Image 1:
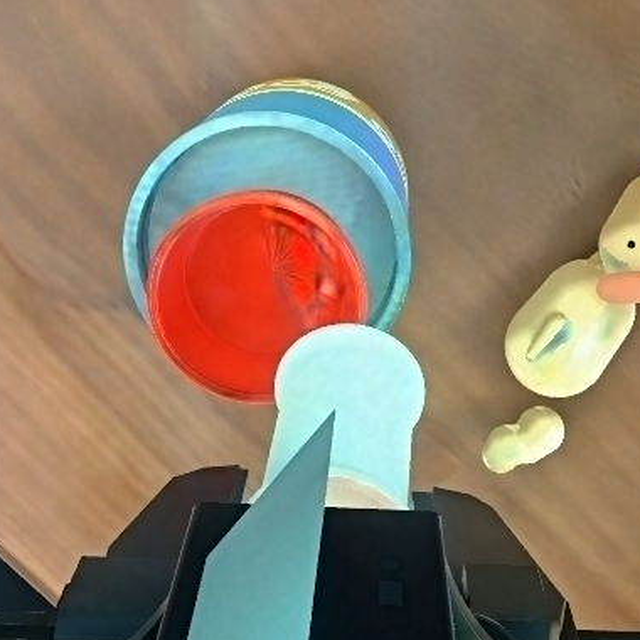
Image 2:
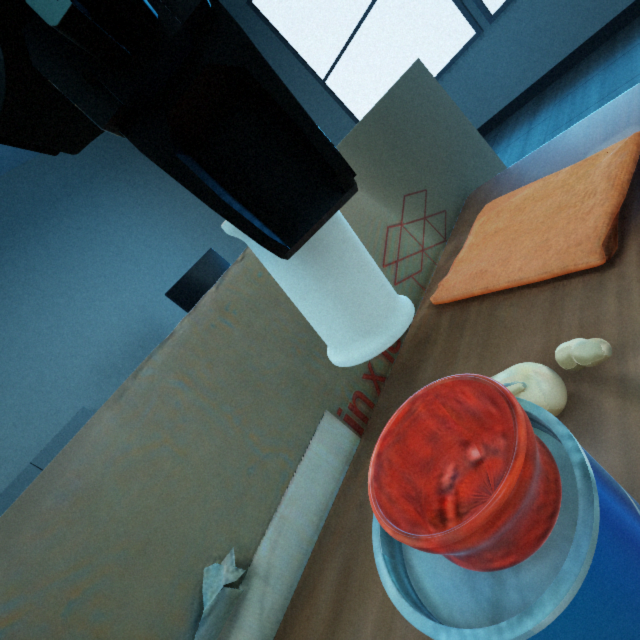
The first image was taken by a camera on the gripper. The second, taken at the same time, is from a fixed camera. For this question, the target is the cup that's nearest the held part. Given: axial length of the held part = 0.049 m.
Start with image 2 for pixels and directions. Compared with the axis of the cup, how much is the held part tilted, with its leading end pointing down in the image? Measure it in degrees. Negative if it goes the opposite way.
10
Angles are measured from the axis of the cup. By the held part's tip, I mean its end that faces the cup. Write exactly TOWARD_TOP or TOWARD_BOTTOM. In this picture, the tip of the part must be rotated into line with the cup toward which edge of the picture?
TOWARD_TOP
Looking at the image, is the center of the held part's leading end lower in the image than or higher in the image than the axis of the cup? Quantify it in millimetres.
Higher, 12 mm
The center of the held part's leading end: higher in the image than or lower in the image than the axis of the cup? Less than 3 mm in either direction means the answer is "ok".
Higher
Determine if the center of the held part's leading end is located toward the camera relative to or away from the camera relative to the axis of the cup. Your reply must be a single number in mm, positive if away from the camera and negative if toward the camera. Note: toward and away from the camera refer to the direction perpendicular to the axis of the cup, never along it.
20
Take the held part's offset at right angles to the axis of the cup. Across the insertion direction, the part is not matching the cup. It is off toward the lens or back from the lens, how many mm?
Back from the lens, 20 mm.
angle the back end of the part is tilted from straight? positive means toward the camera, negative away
+3°
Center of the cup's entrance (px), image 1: (256, 302)
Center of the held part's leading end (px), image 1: (350, 388)
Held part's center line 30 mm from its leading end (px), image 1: (337, 479)
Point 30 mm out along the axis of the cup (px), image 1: (237, 348)
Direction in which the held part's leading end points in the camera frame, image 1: [0.02, -0.48, 0.87]
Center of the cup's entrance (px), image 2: (432, 445)
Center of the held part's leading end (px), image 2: (371, 332)
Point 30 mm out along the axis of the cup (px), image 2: (351, 377)
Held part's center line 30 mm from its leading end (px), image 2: (310, 251)
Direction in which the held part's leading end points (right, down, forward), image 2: [0.59, 0.75, 0.30]
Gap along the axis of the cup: 26 mm
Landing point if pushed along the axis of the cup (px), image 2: (428, 384)
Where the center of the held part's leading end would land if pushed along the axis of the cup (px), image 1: (355, 345)
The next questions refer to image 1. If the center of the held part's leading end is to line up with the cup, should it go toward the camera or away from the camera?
Toward
